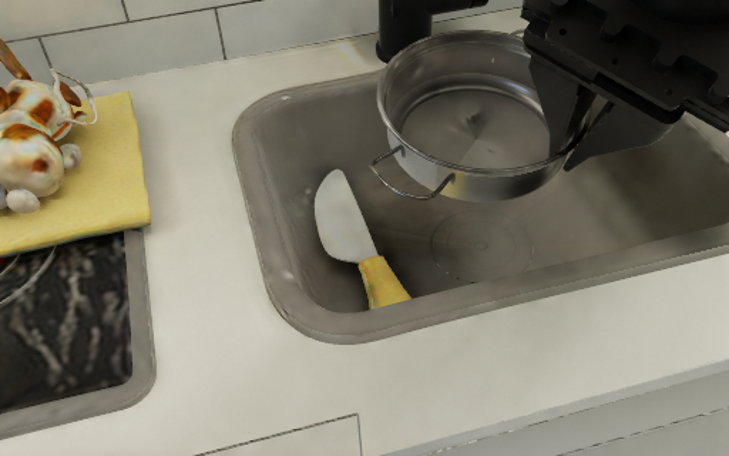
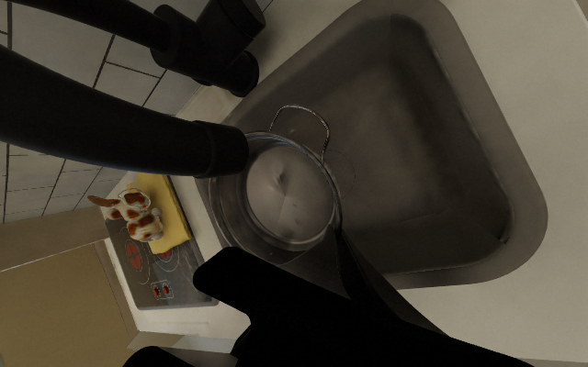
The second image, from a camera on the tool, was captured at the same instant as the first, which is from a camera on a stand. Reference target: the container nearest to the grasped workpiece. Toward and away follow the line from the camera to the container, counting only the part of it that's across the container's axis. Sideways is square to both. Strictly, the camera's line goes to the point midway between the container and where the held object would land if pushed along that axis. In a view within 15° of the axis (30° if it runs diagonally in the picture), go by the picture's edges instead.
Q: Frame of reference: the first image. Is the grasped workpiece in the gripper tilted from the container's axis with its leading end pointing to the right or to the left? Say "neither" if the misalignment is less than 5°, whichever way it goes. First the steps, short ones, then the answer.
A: Leading end at x=475, y=141
30 mm back along its center line: x=483, y=94
If it were straight, that would be at x=480, y=90
The difference has a component of 3.6 px to the right
At about 2.18 px/mm, that's 3.6 / 2.18 = 1.7 mm
Its back end leans asin(1.7 / 30) = 3° that way, so its leading end points to the left
Answer: neither
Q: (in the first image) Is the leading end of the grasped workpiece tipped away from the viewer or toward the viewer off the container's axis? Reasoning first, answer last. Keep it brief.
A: Leading end at x=475, y=141
30 mm back along its center line: x=483, y=94
If it were straight, that would be at x=480, y=90
The difference has a component of 3.4 px toward the viewer
At about 1.25 px/mm, that's 3.4 / 1.25 = 2.7 mm
Its back end leans asin(2.7 / 30) = 5° that way, so its leading end points away from the viewer
Answer: away
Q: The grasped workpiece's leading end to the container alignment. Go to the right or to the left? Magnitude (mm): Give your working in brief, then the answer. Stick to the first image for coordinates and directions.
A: Leading end at x=475, y=141, container at x=484, y=150
Gap along the axis ≈ 9.0 mm
Pushed straight in, it lands at x=474, y=155
Its miss has a component of 9.9 px to the left
Scale that way ≈ 2.0 px/mm
Offset = 9.9 / 2.0 = 5.0 mm
Answer: right, 5.0 mm
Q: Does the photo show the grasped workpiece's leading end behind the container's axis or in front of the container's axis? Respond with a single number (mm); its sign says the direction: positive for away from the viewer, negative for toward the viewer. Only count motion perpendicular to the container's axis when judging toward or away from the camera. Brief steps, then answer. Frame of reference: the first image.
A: The first image: leading end at x=475, y=141, container at x=484, y=150
The second image: leading end at x=285, y=196, container at x=296, y=188
Let g be the gap along the axis, d the offset away from the first image's camera, and s the offset to the right in the first image
s ≈ -4.9 mm
In the first image it looks 4.0 mm out along the axis: 0.78 g + 0.63 d + 0.01 s = 4.0
In the second image it looks 2.4 mm across the axis (down is positive): -0.92 d + 0.39 s = 2.4
Solving: g = 9.0 mm, d = -4.7 mm
Answer: -4.7
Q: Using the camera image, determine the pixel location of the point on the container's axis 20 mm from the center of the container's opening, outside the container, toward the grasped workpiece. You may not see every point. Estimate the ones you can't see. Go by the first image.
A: x=488, y=118
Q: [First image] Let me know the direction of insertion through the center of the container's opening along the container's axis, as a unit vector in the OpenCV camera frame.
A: [0.04, 0.70, 0.71]
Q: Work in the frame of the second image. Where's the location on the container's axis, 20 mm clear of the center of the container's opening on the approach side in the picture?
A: x=283, y=193
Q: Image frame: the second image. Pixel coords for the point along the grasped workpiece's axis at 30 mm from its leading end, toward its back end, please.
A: x=264, y=210
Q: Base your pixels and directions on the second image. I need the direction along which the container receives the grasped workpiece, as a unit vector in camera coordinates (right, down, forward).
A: [0.48, -0.16, 0.86]
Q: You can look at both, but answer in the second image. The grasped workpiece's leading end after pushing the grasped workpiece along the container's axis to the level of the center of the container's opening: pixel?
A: x=291, y=193
